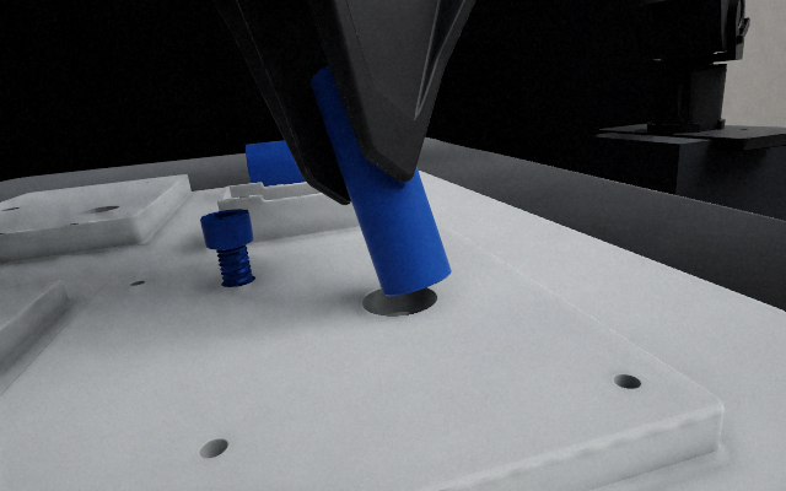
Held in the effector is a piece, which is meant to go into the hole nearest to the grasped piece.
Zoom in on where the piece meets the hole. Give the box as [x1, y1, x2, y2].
[330, 130, 560, 360]
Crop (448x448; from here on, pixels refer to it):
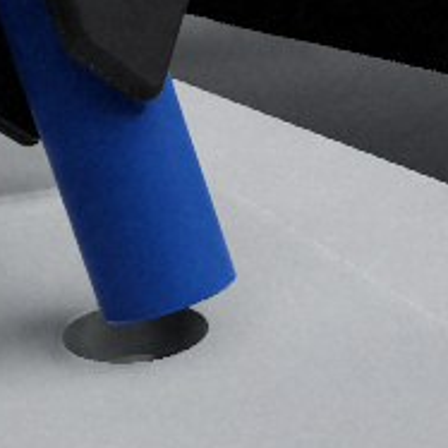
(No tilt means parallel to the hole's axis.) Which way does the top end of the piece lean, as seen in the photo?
Left
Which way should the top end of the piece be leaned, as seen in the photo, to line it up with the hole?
Right
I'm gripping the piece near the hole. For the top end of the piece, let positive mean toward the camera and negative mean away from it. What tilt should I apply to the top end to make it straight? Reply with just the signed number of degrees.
12
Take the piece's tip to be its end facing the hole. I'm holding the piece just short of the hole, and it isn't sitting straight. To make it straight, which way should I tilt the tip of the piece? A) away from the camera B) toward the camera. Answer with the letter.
A
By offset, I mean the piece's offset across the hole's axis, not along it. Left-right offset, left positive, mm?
-4.5 mm
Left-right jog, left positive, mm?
4.5 mm
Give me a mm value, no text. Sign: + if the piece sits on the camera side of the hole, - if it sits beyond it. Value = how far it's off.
2.8
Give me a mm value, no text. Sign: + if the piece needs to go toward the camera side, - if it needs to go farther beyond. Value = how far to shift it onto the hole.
-2.8
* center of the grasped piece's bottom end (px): (170, 300)
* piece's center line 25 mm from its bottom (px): (99, 91)
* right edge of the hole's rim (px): (207, 323)
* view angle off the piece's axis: 80°
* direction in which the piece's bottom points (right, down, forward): [0.32, 0.94, 0.08]
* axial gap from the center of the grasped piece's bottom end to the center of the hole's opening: 4.5 mm
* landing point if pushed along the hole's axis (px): (173, 336)
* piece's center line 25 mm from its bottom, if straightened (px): (153, 81)
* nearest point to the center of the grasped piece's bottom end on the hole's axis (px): (131, 294)
